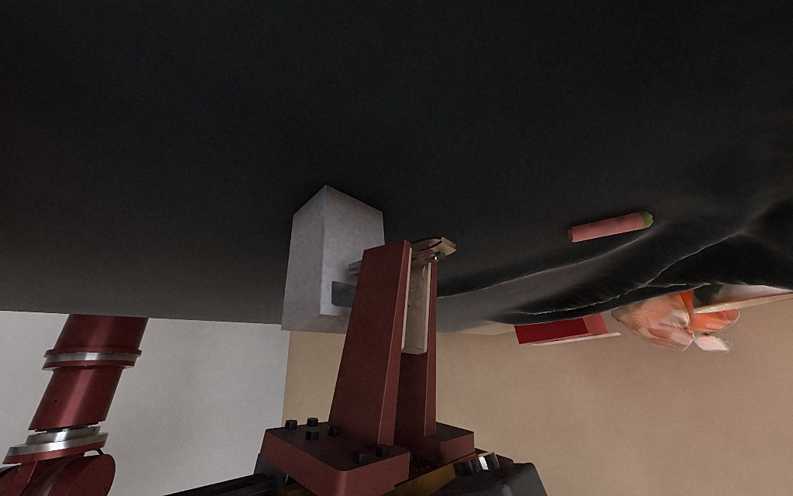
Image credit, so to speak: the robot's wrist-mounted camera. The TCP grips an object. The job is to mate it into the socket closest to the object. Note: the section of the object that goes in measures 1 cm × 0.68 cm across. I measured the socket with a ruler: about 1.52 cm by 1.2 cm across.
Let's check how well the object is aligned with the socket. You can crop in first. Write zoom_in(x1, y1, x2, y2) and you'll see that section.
zoom_in(290, 210, 390, 310)
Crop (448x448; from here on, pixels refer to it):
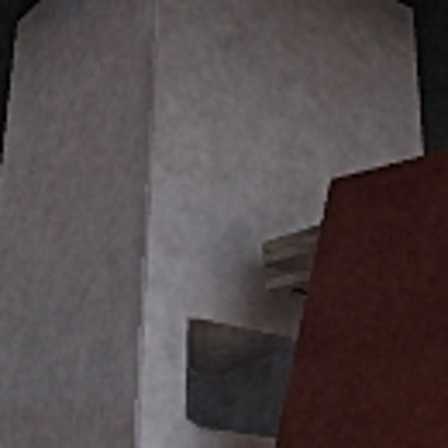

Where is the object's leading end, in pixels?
(291, 275)

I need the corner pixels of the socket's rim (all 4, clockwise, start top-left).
(187, 315), (299, 339), (300, 442), (184, 425)

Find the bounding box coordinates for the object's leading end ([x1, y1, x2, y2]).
[258, 241, 322, 307]

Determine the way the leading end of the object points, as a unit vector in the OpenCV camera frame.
[-0.77, 0.23, 0.59]

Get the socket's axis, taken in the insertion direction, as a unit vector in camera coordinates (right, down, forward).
[-0.71, 0.37, 0.60]

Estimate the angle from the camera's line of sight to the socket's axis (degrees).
39°

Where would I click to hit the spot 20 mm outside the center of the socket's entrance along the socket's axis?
(362, 327)

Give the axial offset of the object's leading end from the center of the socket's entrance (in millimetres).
4.5 mm

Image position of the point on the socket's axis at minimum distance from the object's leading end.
(269, 369)

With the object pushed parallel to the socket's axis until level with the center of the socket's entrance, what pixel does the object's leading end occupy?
(267, 287)

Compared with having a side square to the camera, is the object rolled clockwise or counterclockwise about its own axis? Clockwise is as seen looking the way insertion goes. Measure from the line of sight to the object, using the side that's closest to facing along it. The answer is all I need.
Clockwise

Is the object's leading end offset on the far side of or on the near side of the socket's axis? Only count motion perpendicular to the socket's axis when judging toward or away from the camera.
Far side

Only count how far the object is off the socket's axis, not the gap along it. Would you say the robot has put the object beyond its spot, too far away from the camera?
Yes

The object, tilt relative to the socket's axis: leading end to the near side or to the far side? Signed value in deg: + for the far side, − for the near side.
-1

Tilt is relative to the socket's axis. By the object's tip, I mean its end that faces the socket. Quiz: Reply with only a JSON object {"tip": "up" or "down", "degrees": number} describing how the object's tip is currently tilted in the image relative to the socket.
{"tip": "up", "degrees": 9}

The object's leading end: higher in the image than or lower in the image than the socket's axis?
Higher

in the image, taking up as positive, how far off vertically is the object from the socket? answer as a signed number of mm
+8.4 mm
